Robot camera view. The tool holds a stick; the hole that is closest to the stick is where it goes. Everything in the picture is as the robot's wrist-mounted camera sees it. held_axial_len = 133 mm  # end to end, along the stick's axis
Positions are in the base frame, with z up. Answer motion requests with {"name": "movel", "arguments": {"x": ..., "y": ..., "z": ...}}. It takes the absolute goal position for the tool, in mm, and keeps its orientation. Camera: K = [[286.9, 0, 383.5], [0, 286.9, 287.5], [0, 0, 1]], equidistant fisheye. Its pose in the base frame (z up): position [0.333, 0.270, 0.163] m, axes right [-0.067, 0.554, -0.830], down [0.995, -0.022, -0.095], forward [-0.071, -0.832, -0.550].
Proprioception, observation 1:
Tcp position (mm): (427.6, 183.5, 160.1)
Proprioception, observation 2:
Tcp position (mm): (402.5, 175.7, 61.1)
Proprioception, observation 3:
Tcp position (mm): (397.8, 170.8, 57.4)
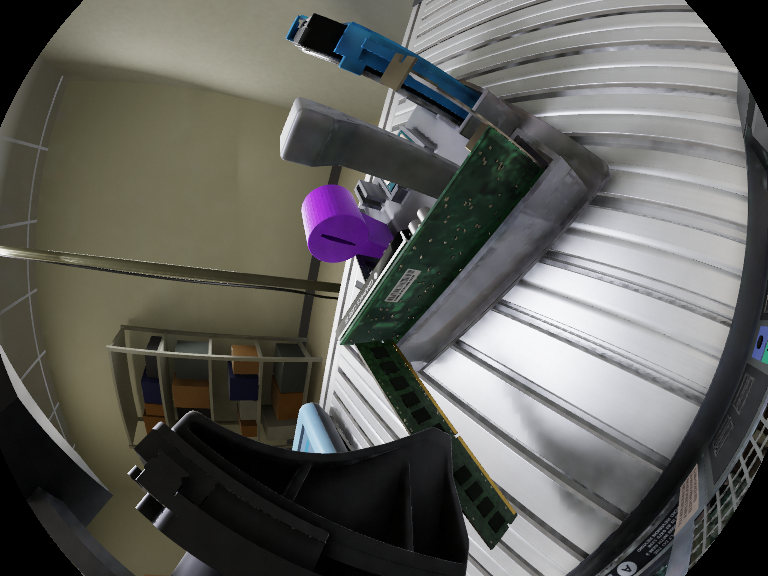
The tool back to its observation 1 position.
{"name": "movel", "arguments": {"x": 427.6, "y": 183.5, "z": 160.1}}
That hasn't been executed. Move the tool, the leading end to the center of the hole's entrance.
{"name": "movel", "arguments": {"x": 325.5, "y": 108.4, "z": 58.2}}
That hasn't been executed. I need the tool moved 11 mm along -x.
{"name": "movel", "arguments": {"x": 386.8, "y": 170.8, "z": 57.4}}
